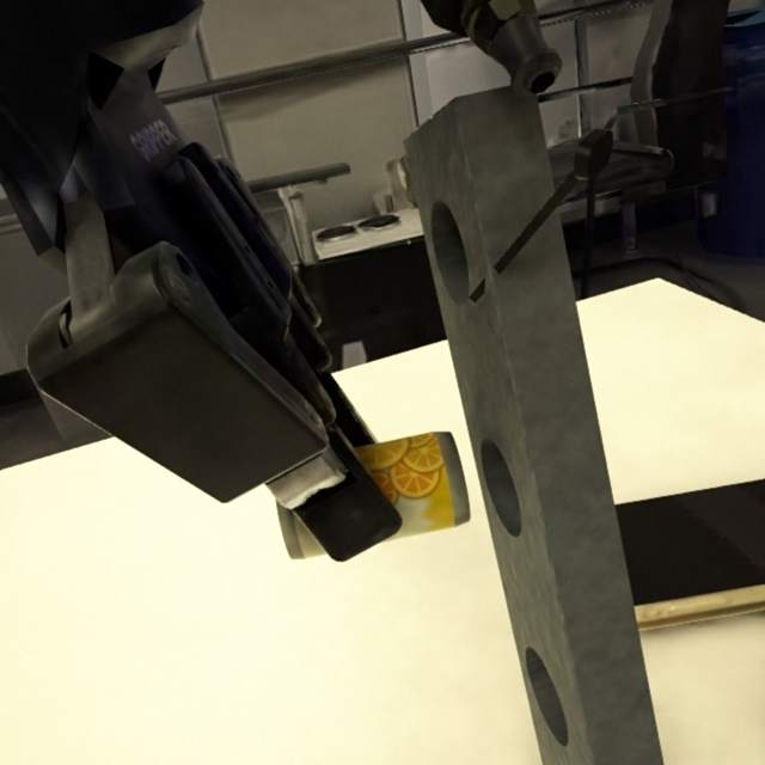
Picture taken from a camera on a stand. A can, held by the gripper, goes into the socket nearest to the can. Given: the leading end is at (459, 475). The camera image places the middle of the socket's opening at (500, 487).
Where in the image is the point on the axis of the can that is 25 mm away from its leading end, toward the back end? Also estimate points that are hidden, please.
(373, 493)
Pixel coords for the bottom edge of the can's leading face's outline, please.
(470, 522)
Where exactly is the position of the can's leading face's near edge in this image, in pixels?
(464, 473)
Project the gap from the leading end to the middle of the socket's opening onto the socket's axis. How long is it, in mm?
10 mm
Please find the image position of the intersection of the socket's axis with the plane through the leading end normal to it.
(468, 496)
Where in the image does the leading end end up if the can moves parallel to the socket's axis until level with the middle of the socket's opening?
(490, 466)
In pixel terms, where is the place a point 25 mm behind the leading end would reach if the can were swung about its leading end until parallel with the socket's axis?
(375, 500)
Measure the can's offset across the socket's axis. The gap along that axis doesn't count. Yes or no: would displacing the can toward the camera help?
Yes
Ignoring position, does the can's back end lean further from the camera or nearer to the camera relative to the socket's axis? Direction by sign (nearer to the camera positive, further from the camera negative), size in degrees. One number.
-6
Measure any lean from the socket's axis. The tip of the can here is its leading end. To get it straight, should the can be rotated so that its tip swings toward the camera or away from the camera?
Away from the camera
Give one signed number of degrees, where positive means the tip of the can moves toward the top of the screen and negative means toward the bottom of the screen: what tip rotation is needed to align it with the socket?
5
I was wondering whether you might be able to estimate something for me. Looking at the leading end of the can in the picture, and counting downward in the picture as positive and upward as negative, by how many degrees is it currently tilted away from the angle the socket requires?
+5°
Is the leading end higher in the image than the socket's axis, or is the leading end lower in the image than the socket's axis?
Higher
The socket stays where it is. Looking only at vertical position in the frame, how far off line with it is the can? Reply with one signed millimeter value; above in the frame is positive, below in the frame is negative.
+6 mm
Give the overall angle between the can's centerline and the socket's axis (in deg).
8 degrees
